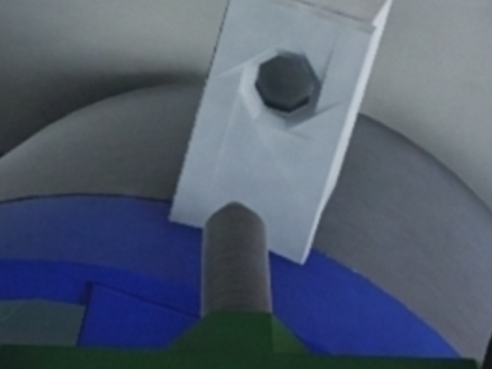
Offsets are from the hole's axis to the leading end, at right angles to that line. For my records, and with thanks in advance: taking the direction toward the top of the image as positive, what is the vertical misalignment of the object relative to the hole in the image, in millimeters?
-4.5 mm
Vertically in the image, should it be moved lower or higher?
Higher
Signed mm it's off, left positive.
-1.7 mm
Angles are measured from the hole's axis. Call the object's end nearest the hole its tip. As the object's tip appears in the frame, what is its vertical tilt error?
Tip tilted up
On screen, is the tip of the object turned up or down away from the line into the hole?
up
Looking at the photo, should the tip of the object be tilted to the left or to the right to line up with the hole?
To the right.
